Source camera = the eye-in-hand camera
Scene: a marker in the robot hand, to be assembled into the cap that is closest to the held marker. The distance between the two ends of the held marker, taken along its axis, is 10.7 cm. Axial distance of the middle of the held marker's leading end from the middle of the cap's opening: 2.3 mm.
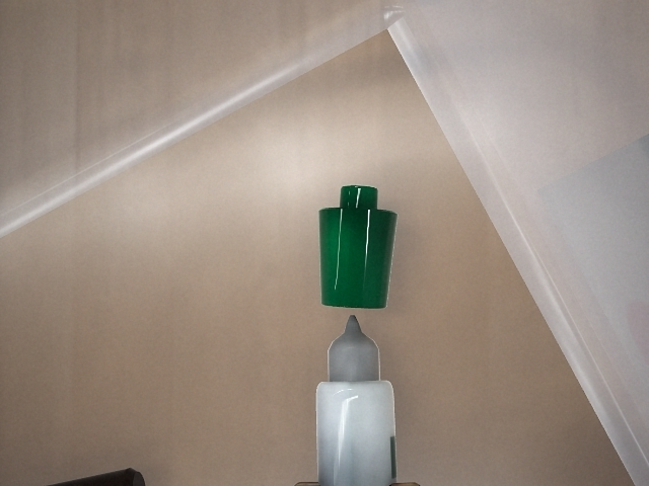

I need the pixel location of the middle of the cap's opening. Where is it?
(353, 306)
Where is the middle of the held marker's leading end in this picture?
(352, 315)
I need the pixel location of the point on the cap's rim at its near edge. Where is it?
(353, 307)
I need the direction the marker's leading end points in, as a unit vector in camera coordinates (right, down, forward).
[-0.02, -0.98, 0.20]
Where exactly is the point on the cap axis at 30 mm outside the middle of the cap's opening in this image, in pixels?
(347, 438)
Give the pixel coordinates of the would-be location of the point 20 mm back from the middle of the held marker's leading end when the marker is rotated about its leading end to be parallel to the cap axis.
(348, 401)
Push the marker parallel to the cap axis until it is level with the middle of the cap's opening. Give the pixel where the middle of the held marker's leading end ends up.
(352, 305)
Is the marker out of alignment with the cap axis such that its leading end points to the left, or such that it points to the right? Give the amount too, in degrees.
4.5° left
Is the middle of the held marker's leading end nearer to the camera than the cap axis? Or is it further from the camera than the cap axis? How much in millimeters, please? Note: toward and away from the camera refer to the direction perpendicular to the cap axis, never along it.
Hard to tell from this view: probably between 8.0 mm nearer and 11.0 mm further. A closer look or another angle would help.
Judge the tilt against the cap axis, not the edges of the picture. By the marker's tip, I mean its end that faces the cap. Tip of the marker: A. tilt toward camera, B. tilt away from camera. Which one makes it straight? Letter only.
A
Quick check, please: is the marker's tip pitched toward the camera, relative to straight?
No
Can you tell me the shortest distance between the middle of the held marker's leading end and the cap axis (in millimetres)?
2.6
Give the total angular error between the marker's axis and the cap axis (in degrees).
10.2
